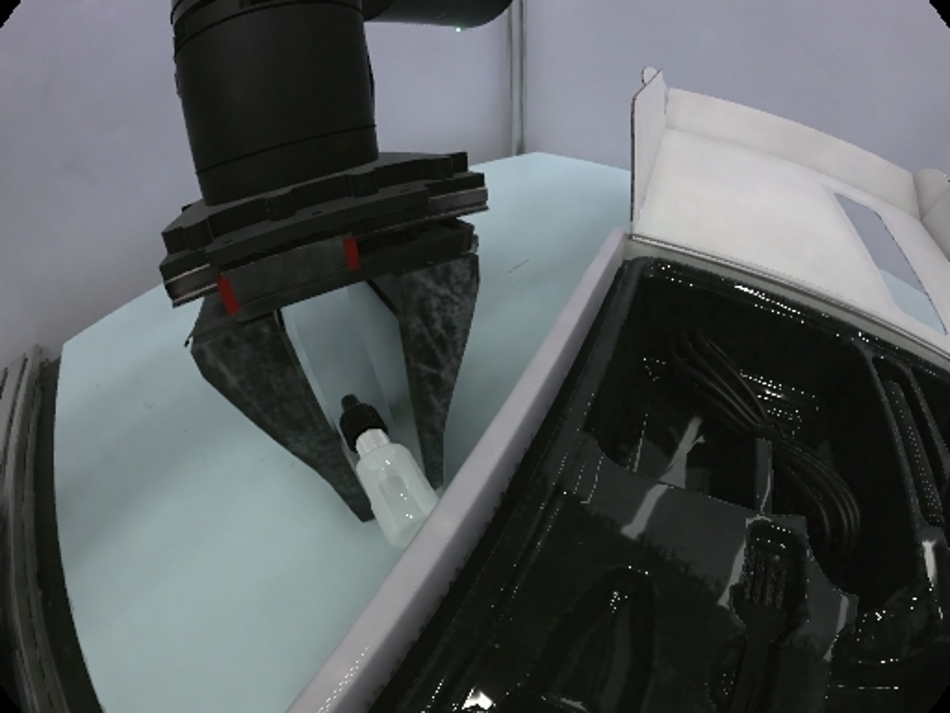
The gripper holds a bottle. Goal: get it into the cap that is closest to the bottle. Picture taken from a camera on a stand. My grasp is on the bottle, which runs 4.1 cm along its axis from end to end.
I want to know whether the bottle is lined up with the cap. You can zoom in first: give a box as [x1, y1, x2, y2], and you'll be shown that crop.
[300, 380, 490, 570]
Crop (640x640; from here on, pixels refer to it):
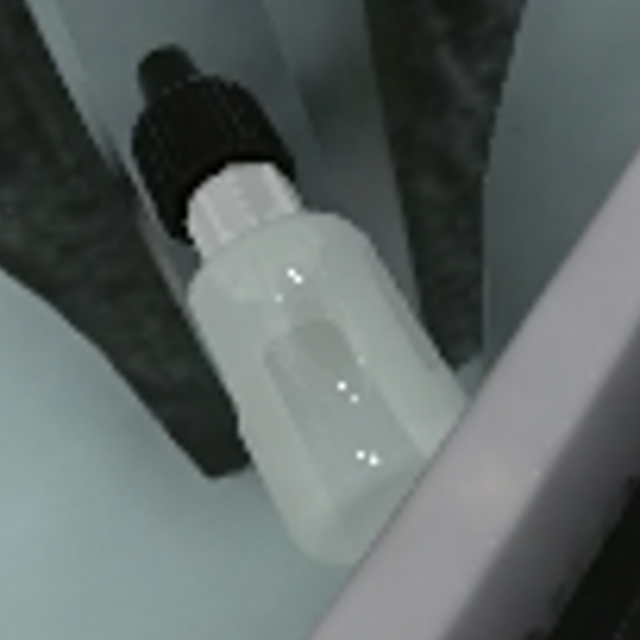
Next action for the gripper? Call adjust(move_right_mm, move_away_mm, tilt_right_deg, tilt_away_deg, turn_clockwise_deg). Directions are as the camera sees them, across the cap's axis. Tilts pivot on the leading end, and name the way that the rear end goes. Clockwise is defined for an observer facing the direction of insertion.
adjust(-0.4, -0.4, 1, -1, 0)
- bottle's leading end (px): x=238, y=204
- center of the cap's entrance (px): x=232, y=199
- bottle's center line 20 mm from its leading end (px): x=311, y=342
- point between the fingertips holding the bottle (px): x=295, y=326
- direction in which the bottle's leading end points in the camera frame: [-0.52, -0.55, 0.66]
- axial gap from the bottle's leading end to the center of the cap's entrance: 0.7 mm
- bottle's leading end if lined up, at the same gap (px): x=234, y=203
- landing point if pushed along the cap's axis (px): x=236, y=199
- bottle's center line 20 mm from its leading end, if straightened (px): x=314, y=339
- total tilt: 1°
